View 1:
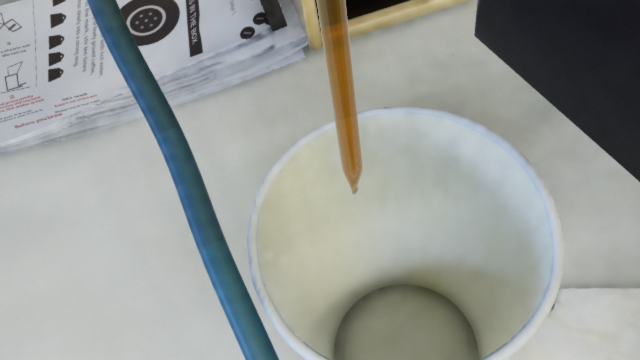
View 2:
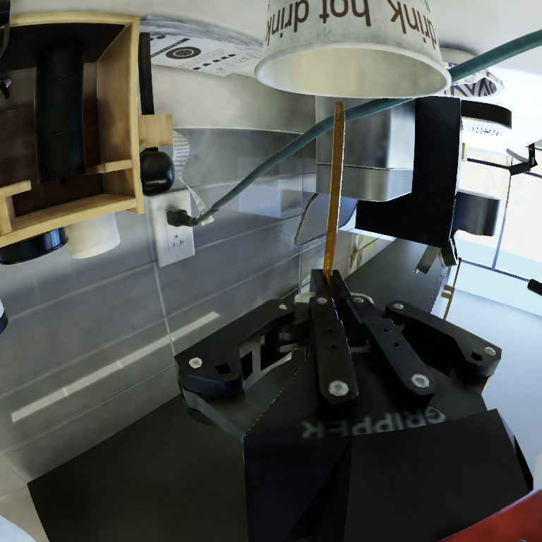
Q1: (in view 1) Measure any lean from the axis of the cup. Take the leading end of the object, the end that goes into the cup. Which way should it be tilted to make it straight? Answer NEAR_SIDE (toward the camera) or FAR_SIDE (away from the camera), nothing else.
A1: FAR_SIDE
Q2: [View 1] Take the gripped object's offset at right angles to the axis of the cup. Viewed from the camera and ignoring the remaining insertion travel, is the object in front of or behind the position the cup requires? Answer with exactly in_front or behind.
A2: behind
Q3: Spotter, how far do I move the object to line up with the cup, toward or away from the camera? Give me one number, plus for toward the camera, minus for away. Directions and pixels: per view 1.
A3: +8.3 mm
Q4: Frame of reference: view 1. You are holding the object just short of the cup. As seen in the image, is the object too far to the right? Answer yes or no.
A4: No
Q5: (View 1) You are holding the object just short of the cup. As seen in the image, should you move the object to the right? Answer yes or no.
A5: Yes
